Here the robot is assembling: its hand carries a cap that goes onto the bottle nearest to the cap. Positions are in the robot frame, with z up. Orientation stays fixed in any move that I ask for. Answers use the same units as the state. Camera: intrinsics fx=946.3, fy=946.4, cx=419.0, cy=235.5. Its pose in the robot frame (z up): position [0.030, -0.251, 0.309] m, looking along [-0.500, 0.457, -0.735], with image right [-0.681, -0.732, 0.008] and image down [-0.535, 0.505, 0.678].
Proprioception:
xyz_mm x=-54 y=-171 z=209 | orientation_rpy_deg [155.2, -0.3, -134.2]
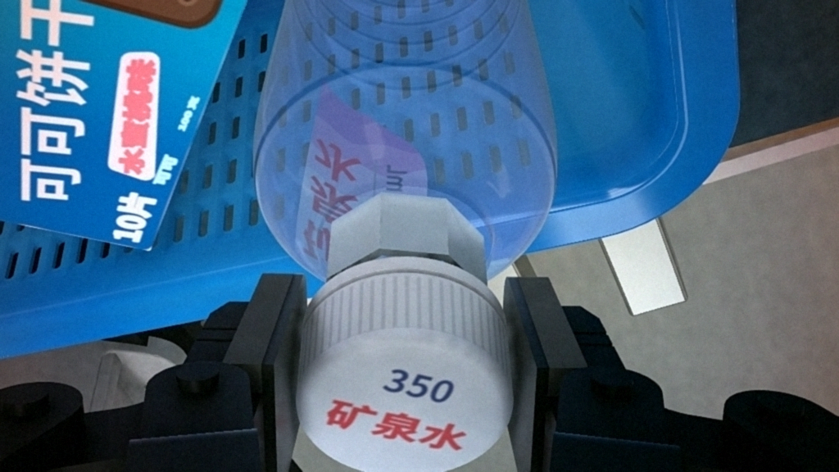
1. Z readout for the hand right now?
209
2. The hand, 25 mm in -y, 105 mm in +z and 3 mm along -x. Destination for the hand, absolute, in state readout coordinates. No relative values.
x=-57 y=-196 z=314
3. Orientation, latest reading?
[155.2, -0.3, -134.2]
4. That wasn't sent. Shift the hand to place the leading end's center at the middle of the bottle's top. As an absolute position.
x=-52 y=-173 z=207
